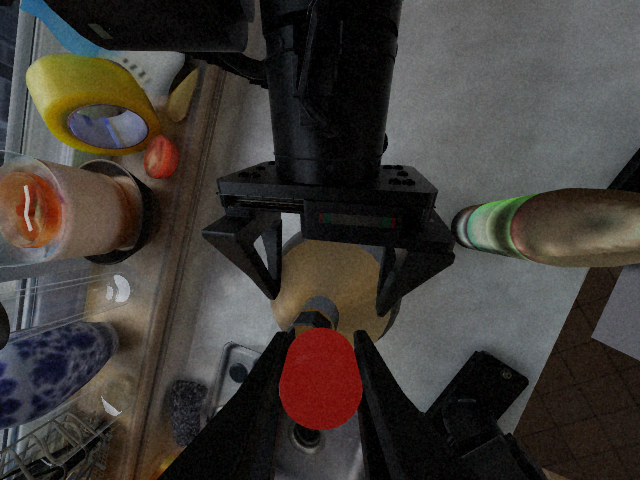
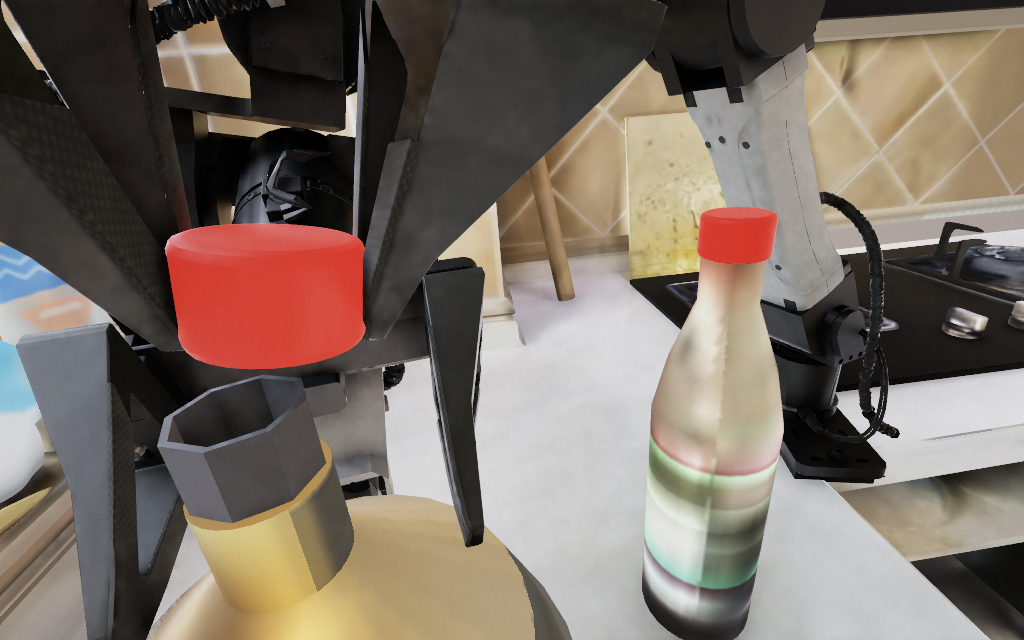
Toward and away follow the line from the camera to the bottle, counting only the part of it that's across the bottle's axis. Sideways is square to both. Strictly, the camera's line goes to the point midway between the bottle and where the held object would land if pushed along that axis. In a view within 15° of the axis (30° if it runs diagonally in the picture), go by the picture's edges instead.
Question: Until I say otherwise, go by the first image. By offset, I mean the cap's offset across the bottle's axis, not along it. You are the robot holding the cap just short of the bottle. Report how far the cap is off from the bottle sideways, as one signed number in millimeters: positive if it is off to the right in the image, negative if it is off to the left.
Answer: +9.5 mm
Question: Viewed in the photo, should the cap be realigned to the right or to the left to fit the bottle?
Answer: Left
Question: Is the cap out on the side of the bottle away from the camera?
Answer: No
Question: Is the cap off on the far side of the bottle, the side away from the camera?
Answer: No
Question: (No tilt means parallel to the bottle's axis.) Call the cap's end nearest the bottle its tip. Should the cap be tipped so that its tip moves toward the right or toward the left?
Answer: Its tip should move toward the right.
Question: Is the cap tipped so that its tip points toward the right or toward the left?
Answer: Its tip points toward the left.
